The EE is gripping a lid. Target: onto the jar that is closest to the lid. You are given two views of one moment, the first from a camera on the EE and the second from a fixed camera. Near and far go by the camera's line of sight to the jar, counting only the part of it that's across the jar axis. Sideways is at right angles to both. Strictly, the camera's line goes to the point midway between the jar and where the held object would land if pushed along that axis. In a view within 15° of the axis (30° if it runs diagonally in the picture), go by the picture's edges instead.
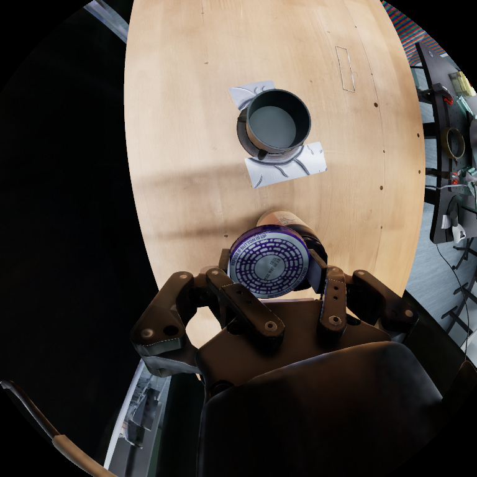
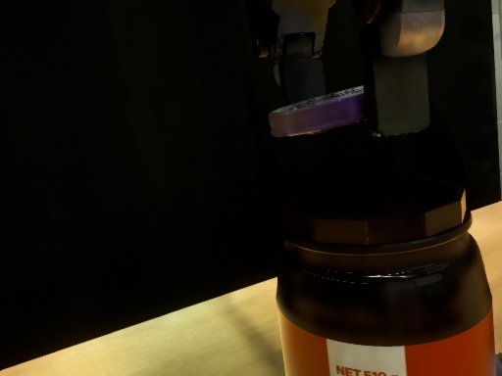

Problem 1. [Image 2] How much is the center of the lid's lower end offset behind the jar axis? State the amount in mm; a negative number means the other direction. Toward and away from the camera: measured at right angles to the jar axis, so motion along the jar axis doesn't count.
43.8
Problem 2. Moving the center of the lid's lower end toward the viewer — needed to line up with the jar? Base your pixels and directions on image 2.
yes
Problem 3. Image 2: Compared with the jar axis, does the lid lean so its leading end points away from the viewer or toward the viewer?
away
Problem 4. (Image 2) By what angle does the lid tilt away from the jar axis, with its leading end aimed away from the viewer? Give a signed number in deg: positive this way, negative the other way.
4
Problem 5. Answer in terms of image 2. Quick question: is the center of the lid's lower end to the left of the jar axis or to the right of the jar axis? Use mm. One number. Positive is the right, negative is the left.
-5.0
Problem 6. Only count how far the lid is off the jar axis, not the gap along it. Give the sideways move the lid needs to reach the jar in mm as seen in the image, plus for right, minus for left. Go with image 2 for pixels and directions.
+5.0 mm
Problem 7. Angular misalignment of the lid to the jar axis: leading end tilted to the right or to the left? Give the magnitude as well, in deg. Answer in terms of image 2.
6° right
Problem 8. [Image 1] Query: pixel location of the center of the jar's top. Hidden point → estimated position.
(301, 267)
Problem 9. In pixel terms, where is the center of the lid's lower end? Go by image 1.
(268, 262)
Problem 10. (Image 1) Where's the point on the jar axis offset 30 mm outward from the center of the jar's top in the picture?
(311, 283)
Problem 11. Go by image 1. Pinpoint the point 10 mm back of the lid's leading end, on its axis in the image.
(270, 269)
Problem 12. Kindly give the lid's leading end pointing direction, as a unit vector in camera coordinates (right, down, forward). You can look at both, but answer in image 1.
[0.00, -0.45, 0.89]
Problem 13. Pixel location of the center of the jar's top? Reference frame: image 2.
(366, 194)
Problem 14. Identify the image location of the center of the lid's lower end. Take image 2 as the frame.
(345, 116)
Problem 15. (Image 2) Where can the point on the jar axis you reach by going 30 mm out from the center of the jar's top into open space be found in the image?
(358, 106)
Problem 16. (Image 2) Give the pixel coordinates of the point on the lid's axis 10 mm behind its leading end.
(340, 93)
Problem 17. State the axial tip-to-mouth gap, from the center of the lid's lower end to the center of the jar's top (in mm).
25.8
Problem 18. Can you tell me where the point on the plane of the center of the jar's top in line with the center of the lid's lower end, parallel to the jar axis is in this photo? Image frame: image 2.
(351, 173)
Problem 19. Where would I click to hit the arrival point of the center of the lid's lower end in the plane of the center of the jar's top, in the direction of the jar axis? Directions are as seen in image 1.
(264, 249)
